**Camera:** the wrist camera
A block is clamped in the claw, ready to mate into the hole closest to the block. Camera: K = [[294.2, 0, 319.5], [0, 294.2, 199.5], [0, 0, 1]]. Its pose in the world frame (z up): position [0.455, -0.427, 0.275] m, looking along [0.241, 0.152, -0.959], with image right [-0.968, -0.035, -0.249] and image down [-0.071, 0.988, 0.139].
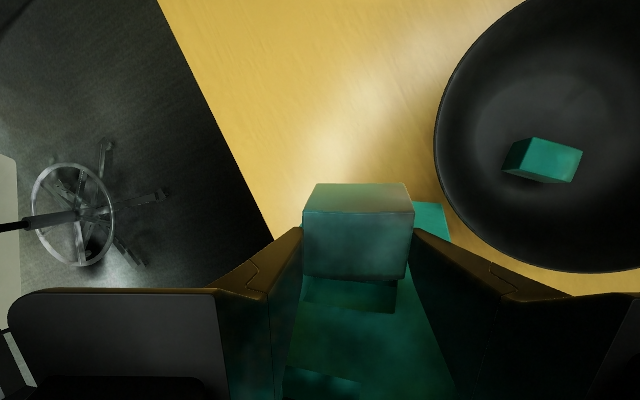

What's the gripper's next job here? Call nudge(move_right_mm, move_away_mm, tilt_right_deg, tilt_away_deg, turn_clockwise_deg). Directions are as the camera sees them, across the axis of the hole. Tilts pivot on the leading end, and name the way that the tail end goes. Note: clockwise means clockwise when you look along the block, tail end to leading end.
nudge(-3.0, 5.0, -1, 0, 9)
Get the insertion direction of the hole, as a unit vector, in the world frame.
[0.00, 0.97, -0.26]
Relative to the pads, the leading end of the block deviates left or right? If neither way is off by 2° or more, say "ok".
ok
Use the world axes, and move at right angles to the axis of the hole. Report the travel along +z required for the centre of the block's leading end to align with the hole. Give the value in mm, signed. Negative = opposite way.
-4.3
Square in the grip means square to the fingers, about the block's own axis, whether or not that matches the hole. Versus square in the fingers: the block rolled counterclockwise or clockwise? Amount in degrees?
6.4° clockwise
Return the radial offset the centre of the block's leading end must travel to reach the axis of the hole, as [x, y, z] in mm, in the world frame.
[3.7, -1.1, -4.3]
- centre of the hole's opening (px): (347, 278)
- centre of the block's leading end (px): (354, 258)
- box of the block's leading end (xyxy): [303, 237, 405, 286]
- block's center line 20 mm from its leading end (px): (355, 217)
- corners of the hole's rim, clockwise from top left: (312, 250), (399, 261), (396, 317), (286, 298)
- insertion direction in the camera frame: [0.03, 0.92, 0.39]
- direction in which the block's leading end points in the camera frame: [0.01, 0.92, 0.39]
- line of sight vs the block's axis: 55.8°
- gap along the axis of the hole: 14.5 mm
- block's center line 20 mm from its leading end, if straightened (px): (355, 217)
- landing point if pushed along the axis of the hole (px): (353, 285)
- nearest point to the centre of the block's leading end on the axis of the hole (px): (347, 252)
